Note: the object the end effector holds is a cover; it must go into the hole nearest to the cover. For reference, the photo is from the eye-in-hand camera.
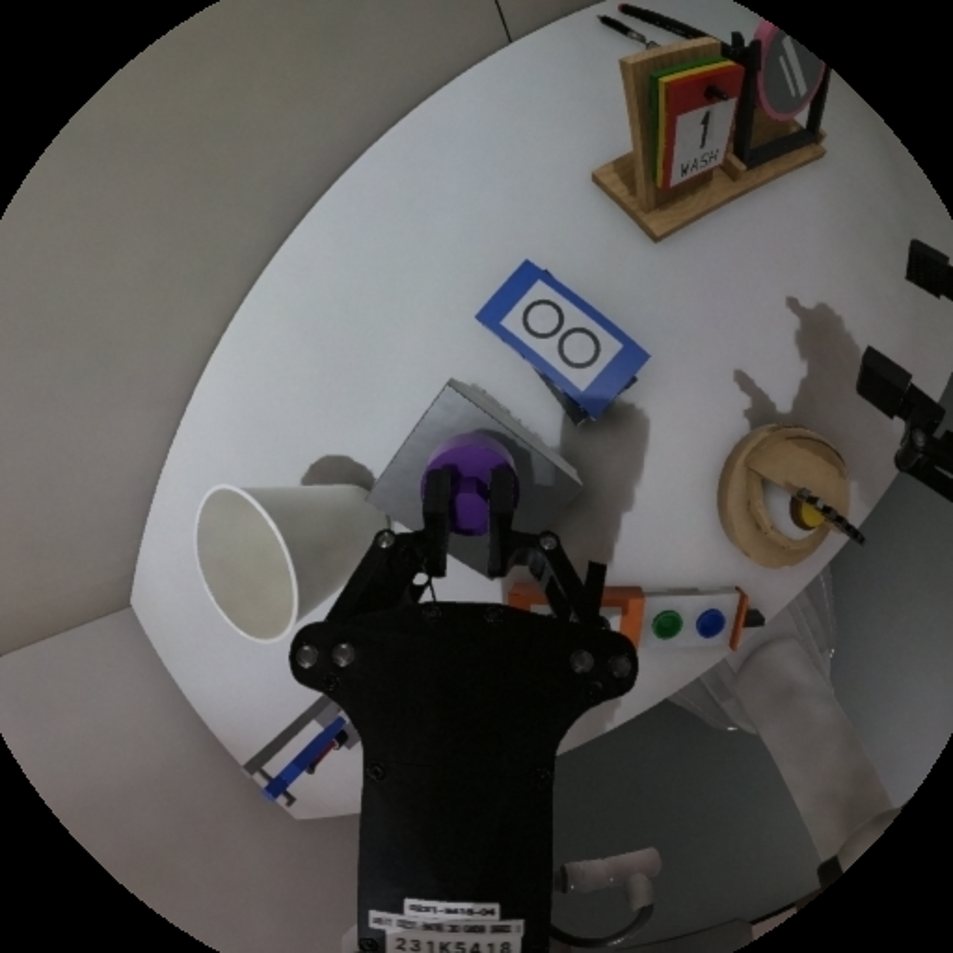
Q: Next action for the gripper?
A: Move the cover 26 mm away from the camera. Then slide it straight in.
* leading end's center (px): [471, 475]
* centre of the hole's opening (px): [469, 503]
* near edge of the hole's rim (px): [472, 466]
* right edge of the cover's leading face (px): [515, 479]
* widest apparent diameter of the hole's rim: 79 px
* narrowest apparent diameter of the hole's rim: 70 px
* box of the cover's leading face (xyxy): [426, 432, 515, 515]
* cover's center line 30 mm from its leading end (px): [468, 508]
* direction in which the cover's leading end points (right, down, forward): [0.01, -0.38, 0.93]
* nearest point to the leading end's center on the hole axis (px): [467, 528]
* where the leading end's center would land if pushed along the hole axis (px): [472, 455]
